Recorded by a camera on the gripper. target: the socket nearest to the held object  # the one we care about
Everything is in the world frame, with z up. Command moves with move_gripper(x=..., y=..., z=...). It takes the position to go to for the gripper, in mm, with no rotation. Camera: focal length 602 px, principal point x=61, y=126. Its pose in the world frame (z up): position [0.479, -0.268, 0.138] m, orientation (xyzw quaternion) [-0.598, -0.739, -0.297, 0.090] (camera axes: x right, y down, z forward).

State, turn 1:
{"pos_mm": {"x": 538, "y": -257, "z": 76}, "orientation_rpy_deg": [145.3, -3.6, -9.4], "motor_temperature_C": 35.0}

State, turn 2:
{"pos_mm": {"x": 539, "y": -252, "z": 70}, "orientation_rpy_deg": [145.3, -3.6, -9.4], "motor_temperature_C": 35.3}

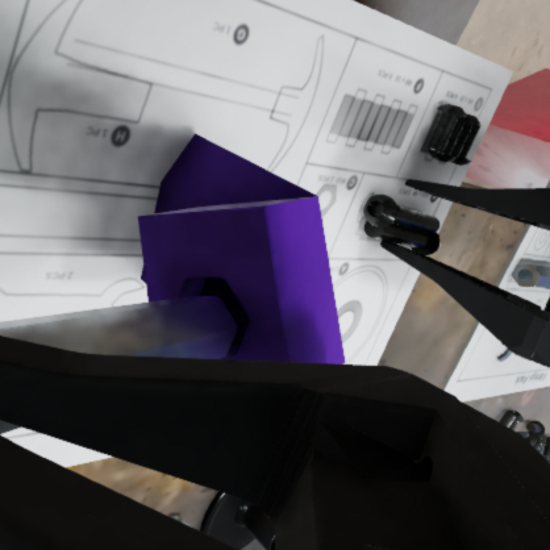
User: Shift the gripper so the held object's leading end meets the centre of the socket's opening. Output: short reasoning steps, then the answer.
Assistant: Now at {"x": 539, "y": -252, "z": 70}
Move by {"x": -1, "y": 2, "z": -2}
x: 539 - 1 = 538
y: -252 + 2 = -250
z: 70 - 2 = 68
Final answer: move_gripper(x=538, y=-250, z=68)
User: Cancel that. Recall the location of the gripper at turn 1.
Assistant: {"x": 538, "y": -257, "z": 76}
